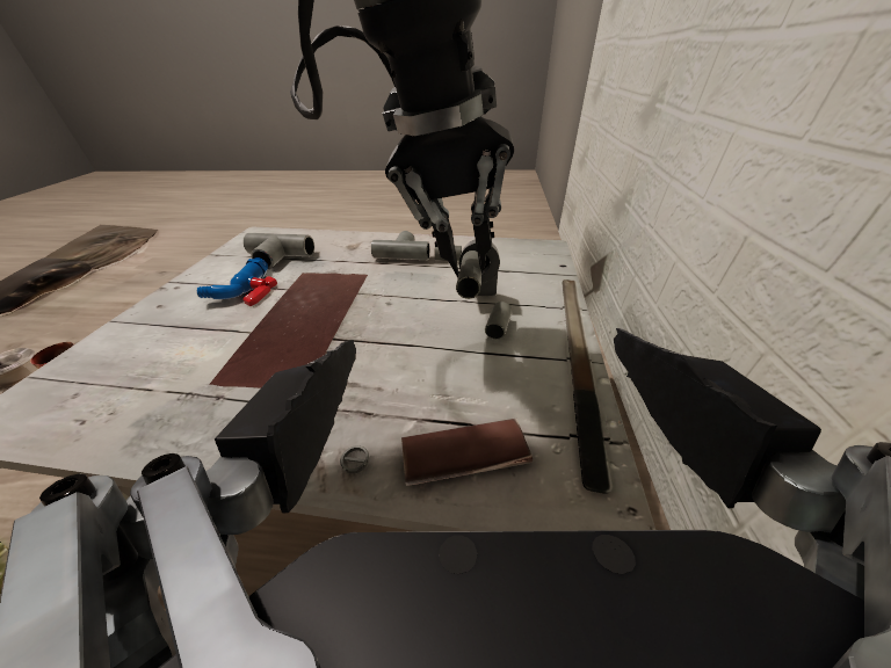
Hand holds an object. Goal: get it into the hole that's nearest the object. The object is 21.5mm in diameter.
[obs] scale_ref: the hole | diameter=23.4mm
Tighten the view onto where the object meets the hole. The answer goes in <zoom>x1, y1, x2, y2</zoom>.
<zoom>400, 220, 520, 340</zoom>
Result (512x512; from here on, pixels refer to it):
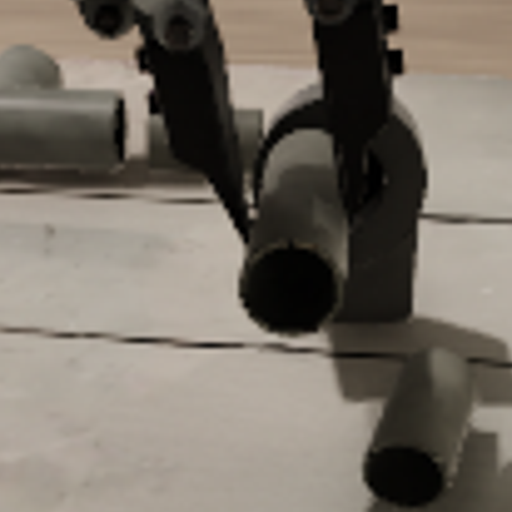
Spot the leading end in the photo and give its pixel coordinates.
[309, 171]
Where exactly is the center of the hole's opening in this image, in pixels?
[338, 184]
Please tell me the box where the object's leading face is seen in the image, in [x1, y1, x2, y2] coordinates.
[266, 129, 352, 212]
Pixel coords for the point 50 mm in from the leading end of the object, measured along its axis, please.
[298, 242]
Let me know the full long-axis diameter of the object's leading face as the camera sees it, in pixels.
87 px
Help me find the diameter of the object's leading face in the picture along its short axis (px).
84 px
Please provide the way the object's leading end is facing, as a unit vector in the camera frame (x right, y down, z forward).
[0.12, -0.50, 0.86]
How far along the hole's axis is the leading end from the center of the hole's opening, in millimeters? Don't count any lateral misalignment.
Hard to tell when looking along the axis: probably 2 to 40 mm. A look from the side would settle it.
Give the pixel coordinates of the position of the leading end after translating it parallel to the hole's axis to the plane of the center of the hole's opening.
[310, 167]
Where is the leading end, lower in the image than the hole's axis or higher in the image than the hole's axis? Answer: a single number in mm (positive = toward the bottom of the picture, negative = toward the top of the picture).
-4
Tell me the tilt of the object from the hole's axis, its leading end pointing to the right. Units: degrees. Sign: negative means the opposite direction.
0
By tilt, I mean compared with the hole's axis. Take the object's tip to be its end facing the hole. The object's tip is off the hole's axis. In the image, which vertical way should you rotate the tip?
Down
